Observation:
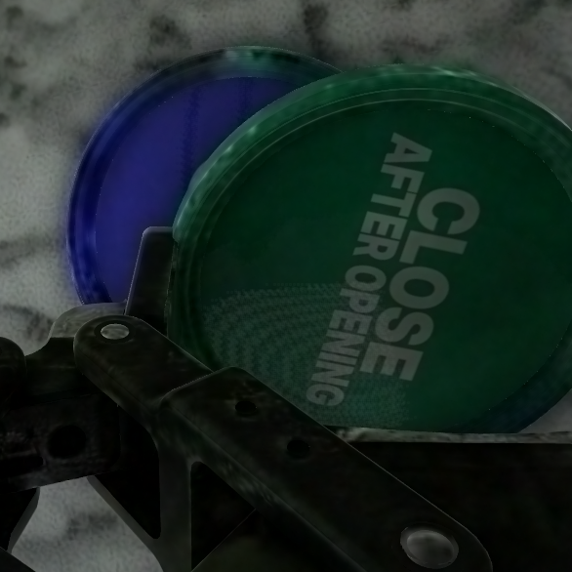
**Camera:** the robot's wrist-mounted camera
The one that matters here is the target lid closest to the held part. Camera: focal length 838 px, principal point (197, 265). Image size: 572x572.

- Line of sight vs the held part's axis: 31.7°
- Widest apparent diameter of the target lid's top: 368 px
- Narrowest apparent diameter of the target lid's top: 362 px
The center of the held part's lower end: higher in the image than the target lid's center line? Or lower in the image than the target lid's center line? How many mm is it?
10.9 mm lower
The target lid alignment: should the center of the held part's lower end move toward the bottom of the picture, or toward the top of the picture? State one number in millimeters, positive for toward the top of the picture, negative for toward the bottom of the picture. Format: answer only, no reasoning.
10.9
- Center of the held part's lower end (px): (385, 281)
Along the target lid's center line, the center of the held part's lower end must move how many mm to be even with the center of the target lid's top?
Can't tell exactly from nearly end-on: probably 7 to 28 mm. A side view would settle it.
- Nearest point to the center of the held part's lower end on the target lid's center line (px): (222, 227)
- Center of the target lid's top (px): (239, 230)
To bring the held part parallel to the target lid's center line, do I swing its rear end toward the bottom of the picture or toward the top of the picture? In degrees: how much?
27.9° up
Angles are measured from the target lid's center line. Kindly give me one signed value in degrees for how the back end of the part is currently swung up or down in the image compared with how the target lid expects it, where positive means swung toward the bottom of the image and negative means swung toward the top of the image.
+27.9°
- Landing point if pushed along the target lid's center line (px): (383, 278)
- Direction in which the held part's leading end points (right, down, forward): [0.03, -0.48, 0.88]
